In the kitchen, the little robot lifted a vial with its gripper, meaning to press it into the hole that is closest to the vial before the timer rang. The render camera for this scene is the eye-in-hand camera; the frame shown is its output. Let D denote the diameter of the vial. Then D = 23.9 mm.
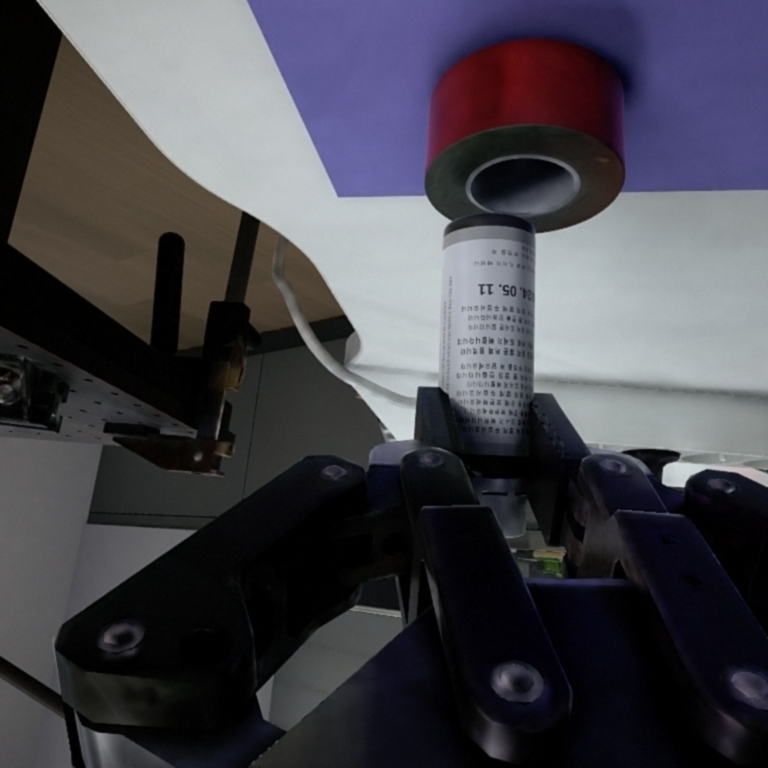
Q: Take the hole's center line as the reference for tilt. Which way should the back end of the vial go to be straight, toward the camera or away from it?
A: Toward the camera, by 9°.
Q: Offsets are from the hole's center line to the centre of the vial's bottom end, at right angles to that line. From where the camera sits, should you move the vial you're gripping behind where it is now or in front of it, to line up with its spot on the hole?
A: Behind
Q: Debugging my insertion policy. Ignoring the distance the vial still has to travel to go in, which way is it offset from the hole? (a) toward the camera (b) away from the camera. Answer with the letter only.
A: a
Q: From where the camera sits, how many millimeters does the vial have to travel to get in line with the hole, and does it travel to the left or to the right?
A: 8 mm, to the right
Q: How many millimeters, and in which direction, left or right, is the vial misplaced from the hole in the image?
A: 8 mm, left
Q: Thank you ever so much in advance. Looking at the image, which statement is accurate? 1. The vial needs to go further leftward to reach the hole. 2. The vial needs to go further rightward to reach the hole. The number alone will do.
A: 2
